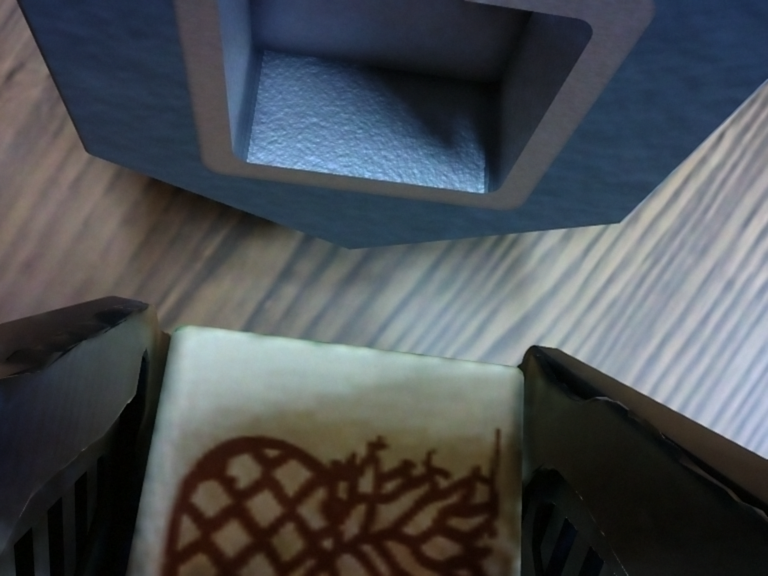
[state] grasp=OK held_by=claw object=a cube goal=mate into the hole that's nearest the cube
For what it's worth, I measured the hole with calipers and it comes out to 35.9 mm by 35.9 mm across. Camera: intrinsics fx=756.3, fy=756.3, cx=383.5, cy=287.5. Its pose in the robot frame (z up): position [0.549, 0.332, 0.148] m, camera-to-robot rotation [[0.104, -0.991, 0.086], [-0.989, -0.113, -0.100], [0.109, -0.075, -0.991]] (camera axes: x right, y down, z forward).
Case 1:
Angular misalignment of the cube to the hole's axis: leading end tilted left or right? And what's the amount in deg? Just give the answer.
Right, 1°
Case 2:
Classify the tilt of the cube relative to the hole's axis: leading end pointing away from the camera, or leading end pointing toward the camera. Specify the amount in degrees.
0°
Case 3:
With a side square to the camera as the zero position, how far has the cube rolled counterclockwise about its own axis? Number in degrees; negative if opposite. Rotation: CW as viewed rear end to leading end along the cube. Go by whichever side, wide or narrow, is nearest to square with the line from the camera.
-5
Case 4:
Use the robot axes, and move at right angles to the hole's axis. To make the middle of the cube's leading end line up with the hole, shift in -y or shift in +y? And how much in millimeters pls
-y, 2.3 mm
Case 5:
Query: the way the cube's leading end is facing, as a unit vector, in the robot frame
[0.96, -0.01, -0.27]
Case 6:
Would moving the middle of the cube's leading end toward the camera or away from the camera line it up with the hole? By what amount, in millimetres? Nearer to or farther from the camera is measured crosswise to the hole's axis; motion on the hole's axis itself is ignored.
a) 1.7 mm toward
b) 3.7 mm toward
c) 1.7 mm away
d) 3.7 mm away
a
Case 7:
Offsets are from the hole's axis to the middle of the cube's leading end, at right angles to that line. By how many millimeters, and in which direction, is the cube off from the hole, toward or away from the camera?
1.7 mm away from the camera
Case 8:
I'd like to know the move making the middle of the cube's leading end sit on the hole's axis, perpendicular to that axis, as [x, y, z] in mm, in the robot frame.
[0.5, -2.3, 1.8]
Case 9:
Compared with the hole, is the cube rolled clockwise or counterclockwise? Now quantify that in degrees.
Clockwise, 2°
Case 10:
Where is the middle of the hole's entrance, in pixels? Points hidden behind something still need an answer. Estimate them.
(385, 103)
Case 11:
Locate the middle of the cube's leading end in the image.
(336, 383)
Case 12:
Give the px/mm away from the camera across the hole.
5.1
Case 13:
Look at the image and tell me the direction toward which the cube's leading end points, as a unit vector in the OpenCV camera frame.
[0.08, -0.93, 0.35]
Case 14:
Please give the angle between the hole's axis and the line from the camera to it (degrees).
56°
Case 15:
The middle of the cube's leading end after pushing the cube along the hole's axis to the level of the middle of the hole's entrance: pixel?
(363, 109)
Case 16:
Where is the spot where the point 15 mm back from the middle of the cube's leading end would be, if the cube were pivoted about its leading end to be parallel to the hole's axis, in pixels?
(321, 540)
